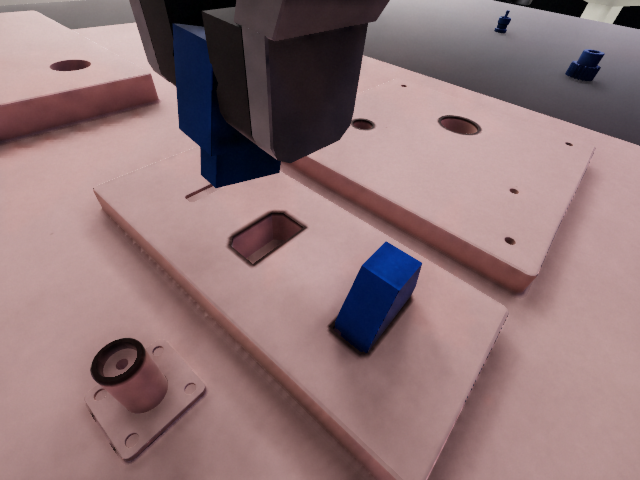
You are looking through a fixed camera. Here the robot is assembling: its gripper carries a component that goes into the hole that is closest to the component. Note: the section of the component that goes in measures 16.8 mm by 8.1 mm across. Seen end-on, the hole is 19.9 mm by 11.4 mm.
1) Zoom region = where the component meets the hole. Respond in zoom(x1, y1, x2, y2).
zoom(140, 90, 370, 320)
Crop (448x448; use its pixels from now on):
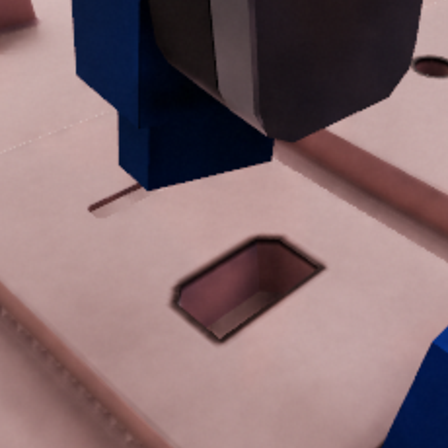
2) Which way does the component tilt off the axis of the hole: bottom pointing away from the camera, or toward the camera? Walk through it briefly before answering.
If it were straight, the component would be seen about 57° from end-on
It's seen about 61° from end-on
Its top leans 61 - 57 = 4° away from the camera, so its bottom points toward the camera
Answer: toward
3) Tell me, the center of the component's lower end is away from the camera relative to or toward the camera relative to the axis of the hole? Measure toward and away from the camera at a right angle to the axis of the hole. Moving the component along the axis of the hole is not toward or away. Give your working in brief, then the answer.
Bottom at (194, 158), hole at (245, 280)
Gap along the axis ≈ 24.0 mm
Pushed straight in, it lands at (211, 303)
Its miss has a component of 20.5 px toward the camera
Scale that way ≈ 4.91 px/mm
Offset = 20.5 / 4.91 = 4.2 mm
Answer: toward
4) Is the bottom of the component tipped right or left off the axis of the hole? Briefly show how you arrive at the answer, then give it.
Bottom at (194, 158)
10 mm back along its center line: (200, 73)
If it were straight, that would be at (184, 75)
The difference has a component of 16.2 px right
At about 9.94 px/mm, that's 16.2 / 9.94 = 1.6 mm
Its top leans asin(1.6 / 10) = 9° that way, so its bottom points left
Answer: left
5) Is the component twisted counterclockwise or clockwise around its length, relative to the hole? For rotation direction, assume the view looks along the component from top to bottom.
clockwise
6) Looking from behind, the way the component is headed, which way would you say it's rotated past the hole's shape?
Clockwise.
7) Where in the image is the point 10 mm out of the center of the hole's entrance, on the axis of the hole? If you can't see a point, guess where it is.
(242, 227)
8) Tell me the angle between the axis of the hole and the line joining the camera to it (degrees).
46°
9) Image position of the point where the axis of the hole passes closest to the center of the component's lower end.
(237, 137)
